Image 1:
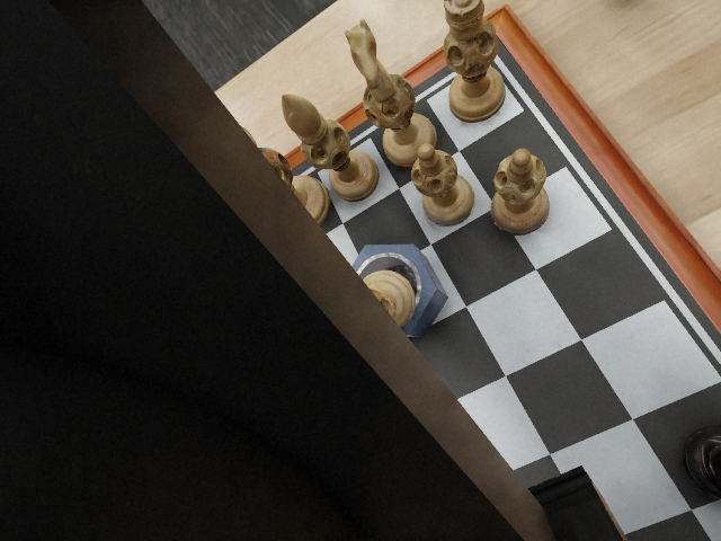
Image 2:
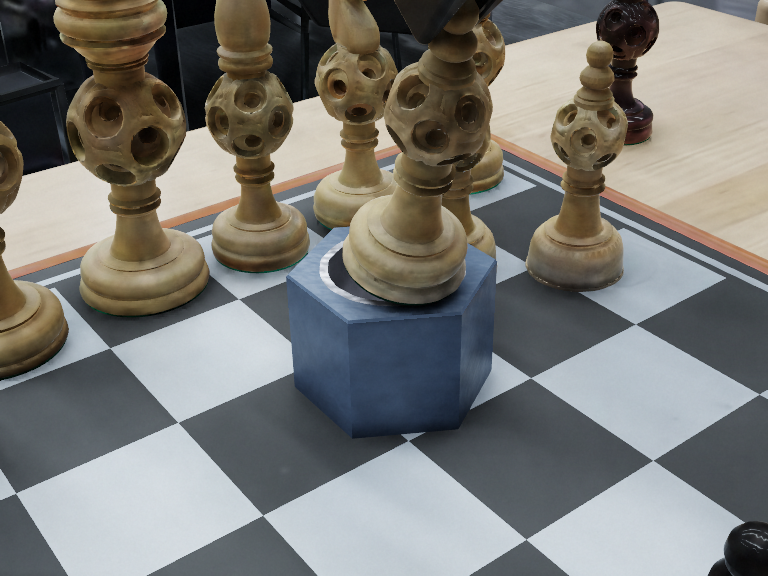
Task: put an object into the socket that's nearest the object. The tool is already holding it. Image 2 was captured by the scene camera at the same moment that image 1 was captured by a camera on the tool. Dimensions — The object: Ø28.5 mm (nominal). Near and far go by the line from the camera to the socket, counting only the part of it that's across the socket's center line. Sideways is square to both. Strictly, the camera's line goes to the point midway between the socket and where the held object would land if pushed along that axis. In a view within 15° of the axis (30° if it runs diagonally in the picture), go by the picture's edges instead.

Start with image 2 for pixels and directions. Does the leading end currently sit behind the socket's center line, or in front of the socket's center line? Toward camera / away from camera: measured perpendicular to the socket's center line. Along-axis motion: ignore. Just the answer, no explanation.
In front
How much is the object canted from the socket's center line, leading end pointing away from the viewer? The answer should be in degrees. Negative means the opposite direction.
13
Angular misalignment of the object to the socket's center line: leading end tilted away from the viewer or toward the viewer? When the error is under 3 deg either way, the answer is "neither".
Away
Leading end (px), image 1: (385, 300)
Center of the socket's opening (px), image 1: (385, 288)
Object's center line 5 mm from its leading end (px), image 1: (383, 302)
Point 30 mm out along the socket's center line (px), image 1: (365, 278)
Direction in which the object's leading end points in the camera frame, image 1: [0.23, -0.07, 0.97]
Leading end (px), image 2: (403, 261)
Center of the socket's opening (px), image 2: (392, 266)
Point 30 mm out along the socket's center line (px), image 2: (391, 149)
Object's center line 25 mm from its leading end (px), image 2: (421, 176)
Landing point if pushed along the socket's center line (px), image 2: (403, 280)
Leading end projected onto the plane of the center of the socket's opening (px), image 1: (388, 301)
